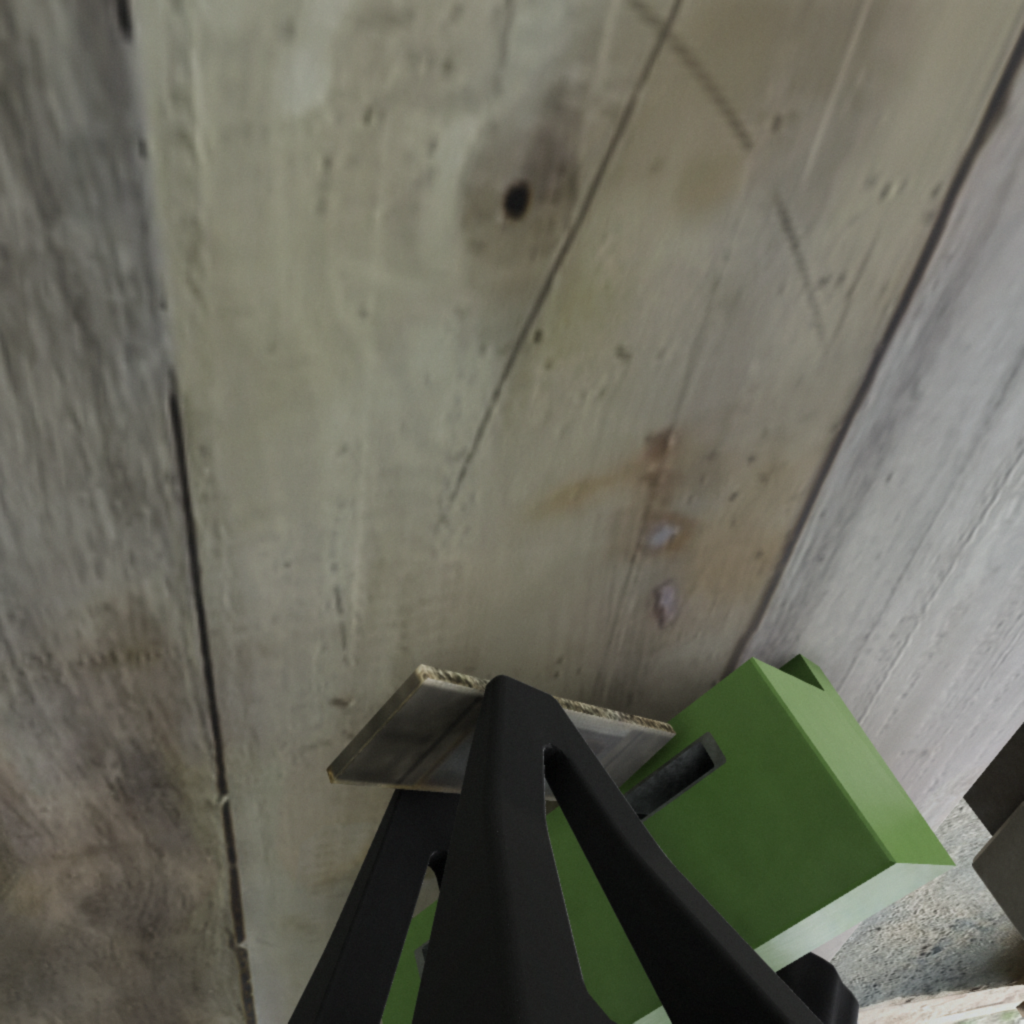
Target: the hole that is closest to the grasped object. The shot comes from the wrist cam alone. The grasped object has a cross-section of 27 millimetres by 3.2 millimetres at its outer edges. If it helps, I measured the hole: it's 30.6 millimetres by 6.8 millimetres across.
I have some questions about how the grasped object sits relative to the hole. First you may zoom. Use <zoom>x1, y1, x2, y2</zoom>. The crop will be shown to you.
<zoom>280, 470, 810, 1000</zoom>
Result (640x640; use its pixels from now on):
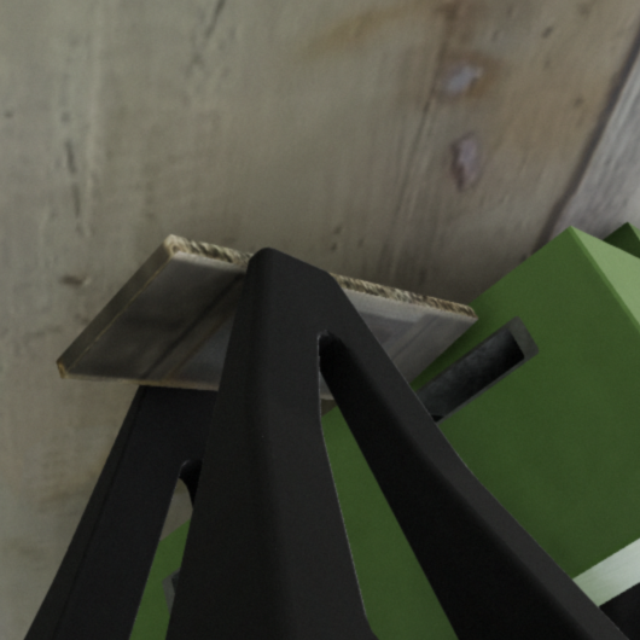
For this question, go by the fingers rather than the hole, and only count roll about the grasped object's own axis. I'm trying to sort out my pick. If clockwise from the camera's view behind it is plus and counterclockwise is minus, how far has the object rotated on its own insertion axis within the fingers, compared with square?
-9°
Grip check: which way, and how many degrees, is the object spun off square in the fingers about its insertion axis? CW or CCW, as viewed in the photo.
CCW 9°
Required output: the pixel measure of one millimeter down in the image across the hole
5.3
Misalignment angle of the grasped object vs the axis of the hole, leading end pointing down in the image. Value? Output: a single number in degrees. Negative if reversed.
-1
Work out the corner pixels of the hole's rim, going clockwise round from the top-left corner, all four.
(395, 410), (507, 326), (525, 357), (409, 441)
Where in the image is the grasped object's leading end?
(428, 355)
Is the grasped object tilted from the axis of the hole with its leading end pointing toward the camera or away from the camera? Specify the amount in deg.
Away, 1°
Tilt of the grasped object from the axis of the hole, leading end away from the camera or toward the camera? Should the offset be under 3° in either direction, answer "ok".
ok
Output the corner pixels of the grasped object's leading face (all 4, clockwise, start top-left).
(379, 391), (470, 305), (480, 318), (387, 404)
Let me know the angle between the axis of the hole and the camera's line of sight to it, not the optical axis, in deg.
30°
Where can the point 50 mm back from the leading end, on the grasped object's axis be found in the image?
(266, 331)
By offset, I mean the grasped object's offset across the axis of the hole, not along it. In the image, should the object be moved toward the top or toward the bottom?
Bottom
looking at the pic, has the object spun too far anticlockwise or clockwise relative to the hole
anticlockwise
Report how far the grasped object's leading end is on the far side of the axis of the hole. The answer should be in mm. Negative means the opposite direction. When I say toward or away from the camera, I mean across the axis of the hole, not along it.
4.7
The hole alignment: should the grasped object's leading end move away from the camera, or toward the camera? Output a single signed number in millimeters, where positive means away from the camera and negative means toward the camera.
-4.7
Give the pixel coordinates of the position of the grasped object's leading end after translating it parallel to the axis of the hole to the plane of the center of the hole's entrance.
(440, 358)
